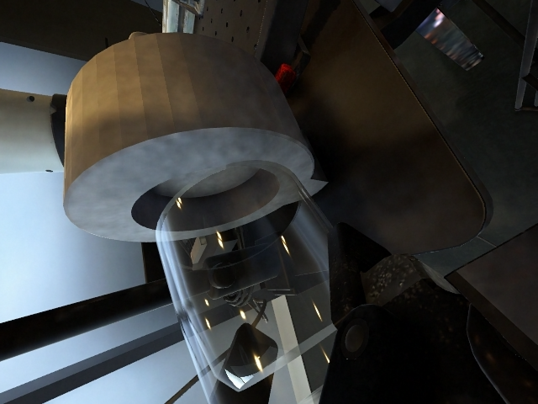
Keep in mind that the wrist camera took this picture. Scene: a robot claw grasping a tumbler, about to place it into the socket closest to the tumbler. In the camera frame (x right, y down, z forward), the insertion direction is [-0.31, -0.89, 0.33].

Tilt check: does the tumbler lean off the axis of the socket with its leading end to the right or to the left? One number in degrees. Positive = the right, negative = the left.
-7
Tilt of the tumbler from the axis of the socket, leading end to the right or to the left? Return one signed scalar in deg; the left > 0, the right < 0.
7
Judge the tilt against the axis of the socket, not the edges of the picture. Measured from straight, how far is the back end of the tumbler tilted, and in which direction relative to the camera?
23°, toward the camera
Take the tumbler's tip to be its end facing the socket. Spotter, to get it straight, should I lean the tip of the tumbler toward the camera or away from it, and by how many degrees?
Toward the camera, 23°
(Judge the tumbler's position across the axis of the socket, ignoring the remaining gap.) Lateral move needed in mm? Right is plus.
-10.3 mm
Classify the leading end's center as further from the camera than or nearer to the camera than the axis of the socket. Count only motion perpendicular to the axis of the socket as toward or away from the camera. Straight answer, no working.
nearer
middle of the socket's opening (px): (214,206)
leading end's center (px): (239,224)
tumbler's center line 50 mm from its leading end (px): (288,322)
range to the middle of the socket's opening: 11.7 cm
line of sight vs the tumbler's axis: 53 degrees
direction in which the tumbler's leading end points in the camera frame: [-0.45, -0.64, 0.62]
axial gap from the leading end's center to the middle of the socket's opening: 16.4 mm
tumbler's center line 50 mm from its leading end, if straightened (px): (269,330)
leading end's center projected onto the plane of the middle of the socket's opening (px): (231,197)
